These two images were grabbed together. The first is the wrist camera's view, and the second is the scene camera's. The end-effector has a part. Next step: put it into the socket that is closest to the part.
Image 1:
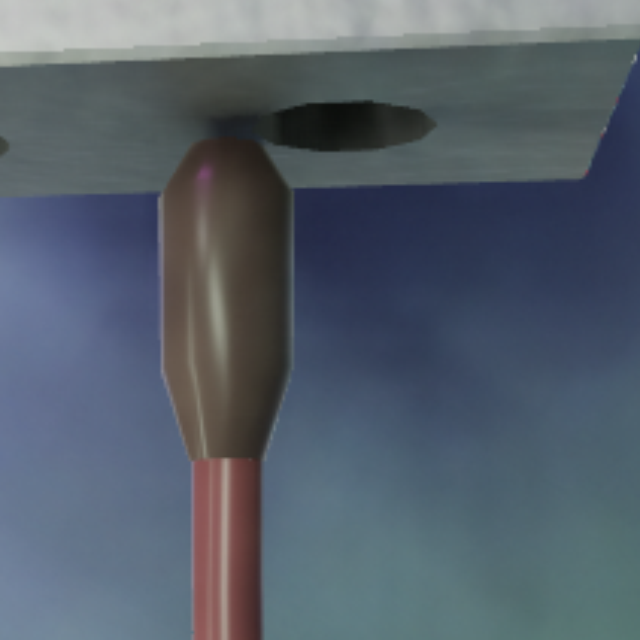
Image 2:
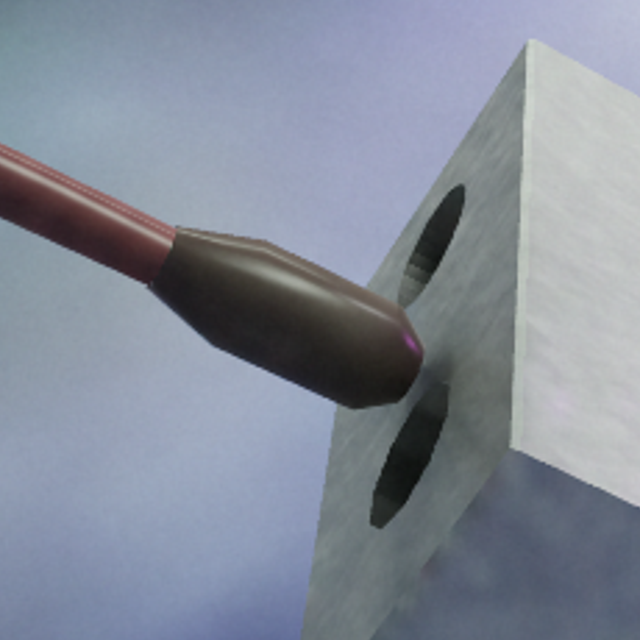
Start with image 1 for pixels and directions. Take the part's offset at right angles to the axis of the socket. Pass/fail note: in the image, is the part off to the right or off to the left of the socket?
Off to the left
